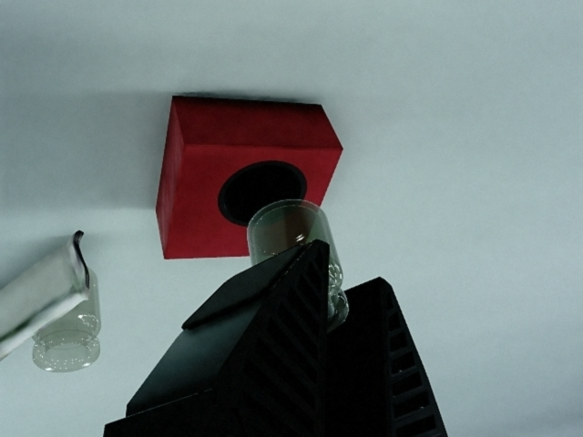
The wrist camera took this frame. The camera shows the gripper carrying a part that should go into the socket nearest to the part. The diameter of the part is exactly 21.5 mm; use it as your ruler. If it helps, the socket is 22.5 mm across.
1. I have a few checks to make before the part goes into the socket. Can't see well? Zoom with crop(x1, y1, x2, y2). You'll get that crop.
crop(200, 70, 390, 260)
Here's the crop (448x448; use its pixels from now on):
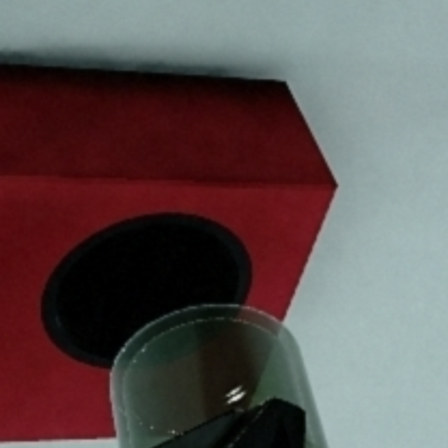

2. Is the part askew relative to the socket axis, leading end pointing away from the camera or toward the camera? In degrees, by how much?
away, 4 degrees

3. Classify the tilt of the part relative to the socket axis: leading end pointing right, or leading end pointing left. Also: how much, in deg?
right, 6 degrees

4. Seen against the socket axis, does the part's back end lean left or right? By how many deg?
left, 6 degrees

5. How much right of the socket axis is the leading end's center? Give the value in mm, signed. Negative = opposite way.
+3.3
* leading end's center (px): (205, 371)
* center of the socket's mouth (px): (148, 295)
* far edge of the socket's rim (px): (169, 352)
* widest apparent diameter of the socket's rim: 188 px
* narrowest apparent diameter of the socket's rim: 128 px
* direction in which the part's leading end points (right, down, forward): [-0.16, -0.70, 0.69]
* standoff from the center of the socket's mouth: 16.3 mm
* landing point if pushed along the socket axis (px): (169, 272)
